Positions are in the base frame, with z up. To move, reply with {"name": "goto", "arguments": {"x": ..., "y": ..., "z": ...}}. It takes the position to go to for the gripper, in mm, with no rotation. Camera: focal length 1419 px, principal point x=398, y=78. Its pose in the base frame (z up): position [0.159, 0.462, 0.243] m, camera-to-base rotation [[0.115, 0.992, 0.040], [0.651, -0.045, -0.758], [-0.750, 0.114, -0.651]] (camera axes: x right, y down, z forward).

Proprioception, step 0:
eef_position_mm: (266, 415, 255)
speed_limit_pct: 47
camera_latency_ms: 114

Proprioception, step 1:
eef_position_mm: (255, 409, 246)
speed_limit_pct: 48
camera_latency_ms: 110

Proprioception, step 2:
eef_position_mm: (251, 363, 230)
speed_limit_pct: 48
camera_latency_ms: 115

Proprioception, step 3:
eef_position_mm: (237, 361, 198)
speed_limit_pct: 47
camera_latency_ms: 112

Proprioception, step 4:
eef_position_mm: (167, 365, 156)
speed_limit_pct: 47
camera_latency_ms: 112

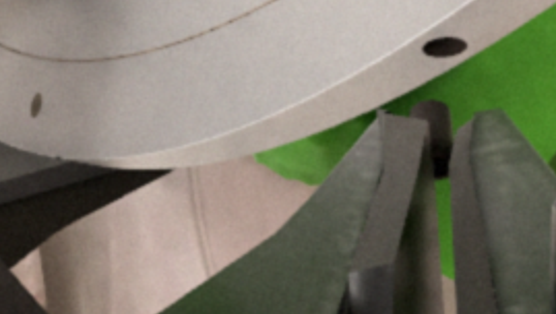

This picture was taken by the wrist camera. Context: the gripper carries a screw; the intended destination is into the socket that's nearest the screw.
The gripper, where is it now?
(167, 365, 156)
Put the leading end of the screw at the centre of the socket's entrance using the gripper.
{"name": "goto", "arguments": {"x": 160, "y": 368, "z": 156}}
